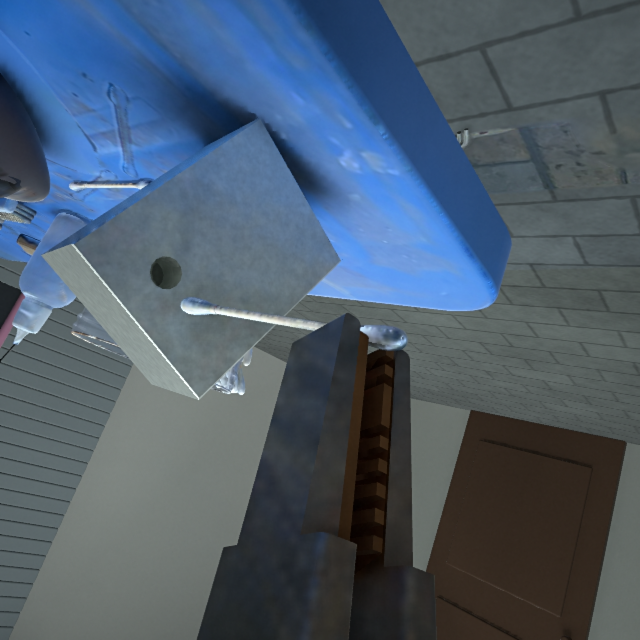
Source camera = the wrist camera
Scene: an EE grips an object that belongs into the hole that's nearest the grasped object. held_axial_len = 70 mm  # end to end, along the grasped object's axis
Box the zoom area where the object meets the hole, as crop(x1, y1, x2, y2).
crop(120, 250, 280, 410)
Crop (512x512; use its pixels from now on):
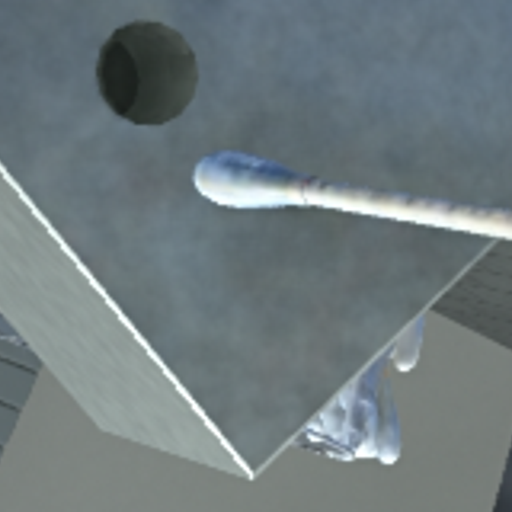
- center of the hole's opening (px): [148, 73]
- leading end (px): [205, 173]
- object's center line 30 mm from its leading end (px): [439, 213]
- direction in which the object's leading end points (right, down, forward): [-0.74, -0.12, 0.66]
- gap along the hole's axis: 0.41 cm
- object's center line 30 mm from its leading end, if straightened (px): [383, 173]
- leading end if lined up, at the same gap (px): [167, 70]
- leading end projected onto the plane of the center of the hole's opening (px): [186, 173]
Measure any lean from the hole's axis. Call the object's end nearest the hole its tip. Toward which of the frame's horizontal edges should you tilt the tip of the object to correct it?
Toward the bottom edge
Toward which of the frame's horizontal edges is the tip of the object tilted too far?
Toward the top edge
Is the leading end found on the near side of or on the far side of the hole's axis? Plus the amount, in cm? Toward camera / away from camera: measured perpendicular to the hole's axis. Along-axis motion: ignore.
far side, 0.27 cm
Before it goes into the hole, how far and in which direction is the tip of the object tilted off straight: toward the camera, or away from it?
9.1° toward the camera
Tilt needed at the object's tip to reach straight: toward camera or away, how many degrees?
Away, 9.1°
